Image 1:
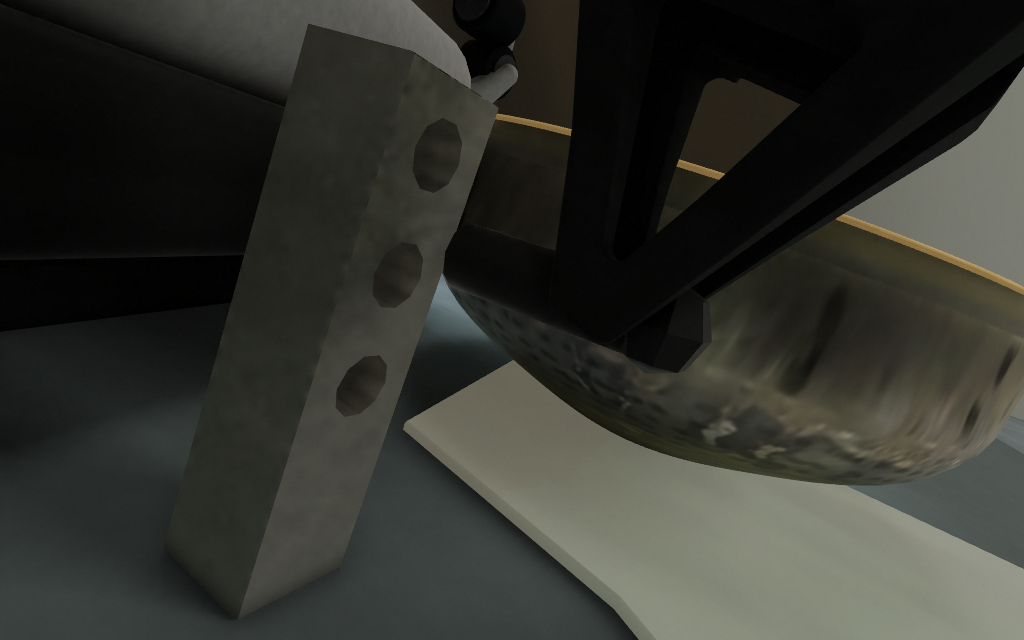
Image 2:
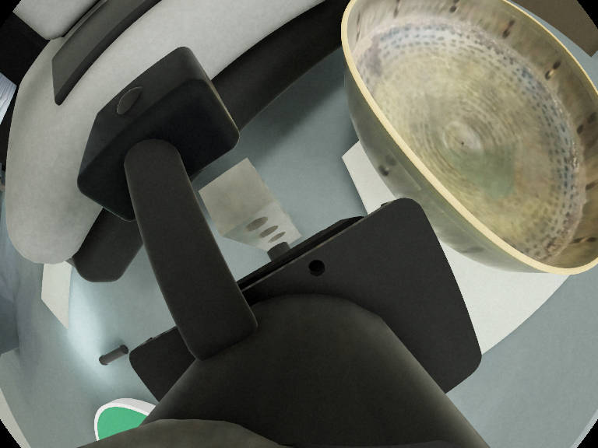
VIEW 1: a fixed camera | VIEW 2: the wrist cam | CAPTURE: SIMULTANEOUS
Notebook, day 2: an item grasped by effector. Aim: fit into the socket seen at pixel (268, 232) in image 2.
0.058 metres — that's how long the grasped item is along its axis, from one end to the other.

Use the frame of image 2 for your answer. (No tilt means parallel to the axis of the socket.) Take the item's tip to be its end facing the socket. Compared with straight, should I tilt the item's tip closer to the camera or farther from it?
Closer to the camera.

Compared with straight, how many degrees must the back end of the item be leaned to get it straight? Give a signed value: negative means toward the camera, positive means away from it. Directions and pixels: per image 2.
+4°

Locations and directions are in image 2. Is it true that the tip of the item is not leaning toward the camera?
Yes

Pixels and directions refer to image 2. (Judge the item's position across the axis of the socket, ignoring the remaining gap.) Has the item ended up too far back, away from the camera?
No

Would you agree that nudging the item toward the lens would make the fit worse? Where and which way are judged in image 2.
Yes

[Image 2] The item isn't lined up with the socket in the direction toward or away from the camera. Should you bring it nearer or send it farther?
Farther
